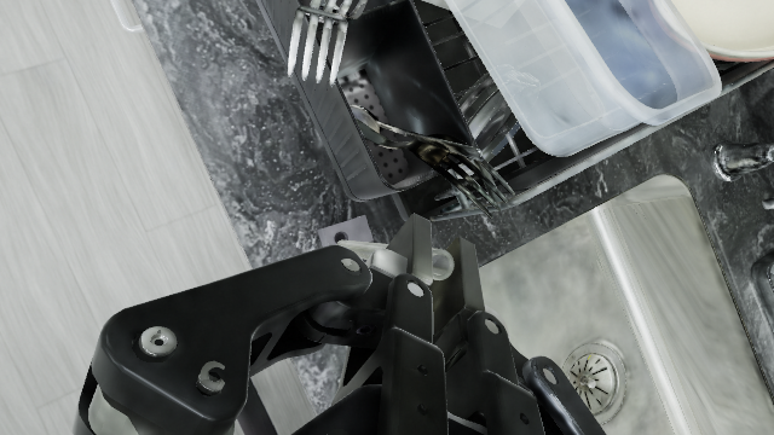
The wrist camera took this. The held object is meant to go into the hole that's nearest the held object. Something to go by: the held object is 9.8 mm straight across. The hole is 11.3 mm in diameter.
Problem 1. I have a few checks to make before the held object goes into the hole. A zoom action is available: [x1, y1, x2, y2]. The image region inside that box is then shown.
[270, 190, 400, 320]
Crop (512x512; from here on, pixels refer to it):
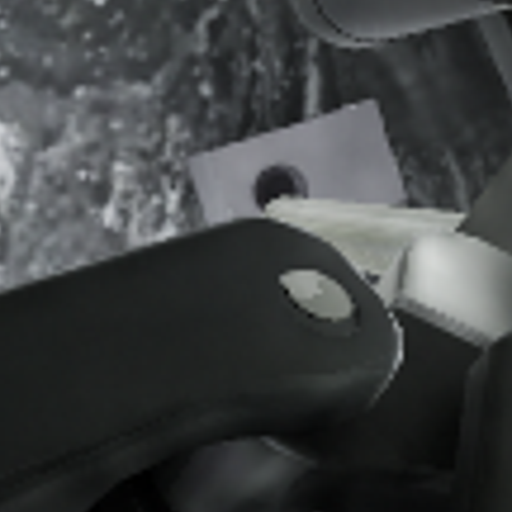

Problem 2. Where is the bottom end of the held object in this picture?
(286, 222)

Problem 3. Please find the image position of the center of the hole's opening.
(280, 191)

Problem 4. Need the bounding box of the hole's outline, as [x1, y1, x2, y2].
[253, 163, 308, 219]

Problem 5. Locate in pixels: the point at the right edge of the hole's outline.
(308, 191)

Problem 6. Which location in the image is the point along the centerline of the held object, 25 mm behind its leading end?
(306, 226)

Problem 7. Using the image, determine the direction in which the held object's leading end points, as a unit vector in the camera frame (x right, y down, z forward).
[-0.24, 0.04, 0.97]

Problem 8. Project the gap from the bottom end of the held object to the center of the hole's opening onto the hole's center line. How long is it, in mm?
Can't tell exactly when looking along the axis: probably 0 to 22 mm. A look from the side would settle it.

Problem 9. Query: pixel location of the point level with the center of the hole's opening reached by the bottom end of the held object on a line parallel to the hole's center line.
(275, 222)

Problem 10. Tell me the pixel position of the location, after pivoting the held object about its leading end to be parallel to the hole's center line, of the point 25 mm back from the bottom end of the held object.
(312, 220)

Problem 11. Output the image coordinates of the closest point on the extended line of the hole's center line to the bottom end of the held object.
(291, 189)

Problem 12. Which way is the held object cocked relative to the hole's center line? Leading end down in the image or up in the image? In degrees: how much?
2 degrees up

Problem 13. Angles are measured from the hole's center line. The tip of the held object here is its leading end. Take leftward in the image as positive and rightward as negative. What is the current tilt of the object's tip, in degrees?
-3°

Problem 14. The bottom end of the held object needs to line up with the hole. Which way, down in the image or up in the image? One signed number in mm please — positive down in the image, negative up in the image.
-6.3
